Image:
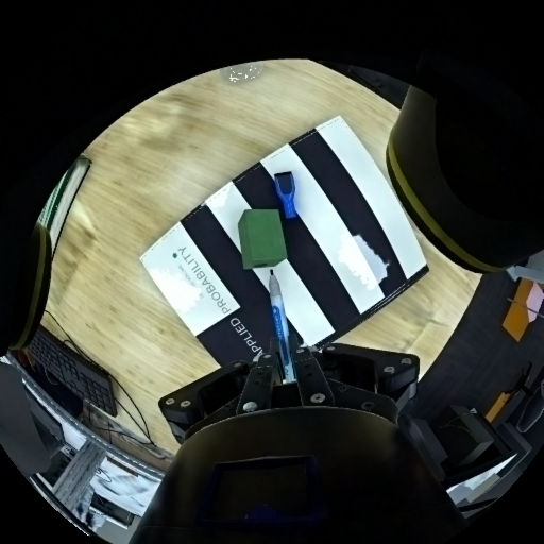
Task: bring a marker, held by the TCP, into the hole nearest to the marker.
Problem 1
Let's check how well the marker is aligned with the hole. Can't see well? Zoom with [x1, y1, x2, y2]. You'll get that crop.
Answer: [210, 230, 320, 340]
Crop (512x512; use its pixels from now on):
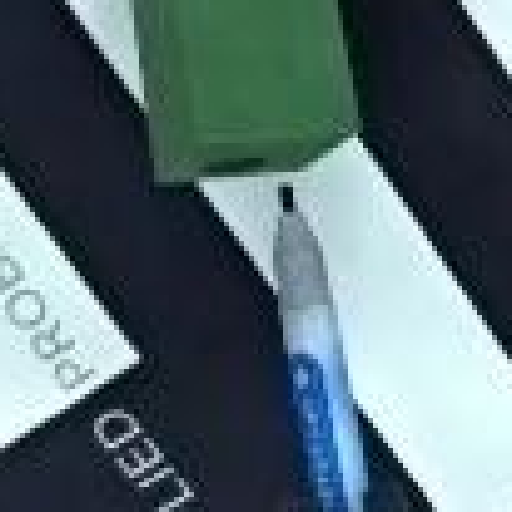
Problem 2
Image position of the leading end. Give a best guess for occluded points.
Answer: [284, 184]
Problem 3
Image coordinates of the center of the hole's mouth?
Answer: [234, 166]
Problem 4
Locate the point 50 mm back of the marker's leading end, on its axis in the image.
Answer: [337, 466]
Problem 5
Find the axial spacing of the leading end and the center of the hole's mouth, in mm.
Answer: 4.1 mm
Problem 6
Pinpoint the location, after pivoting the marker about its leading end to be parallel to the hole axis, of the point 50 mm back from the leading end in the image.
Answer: [334, 467]
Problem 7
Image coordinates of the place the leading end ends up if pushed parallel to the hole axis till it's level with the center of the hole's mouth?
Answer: [280, 161]
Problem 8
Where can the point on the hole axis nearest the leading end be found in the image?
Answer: [238, 189]
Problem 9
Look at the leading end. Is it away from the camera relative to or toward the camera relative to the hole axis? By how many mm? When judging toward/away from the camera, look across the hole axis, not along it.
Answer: Can't tell exactly from this view: somewhere between 12.0 mm toward and 5.0 mm away. A closer look or another angle would help.
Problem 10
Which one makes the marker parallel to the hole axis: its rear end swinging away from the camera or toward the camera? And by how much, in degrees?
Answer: Toward, 1°
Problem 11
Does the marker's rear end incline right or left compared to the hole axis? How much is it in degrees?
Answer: Right, 1°
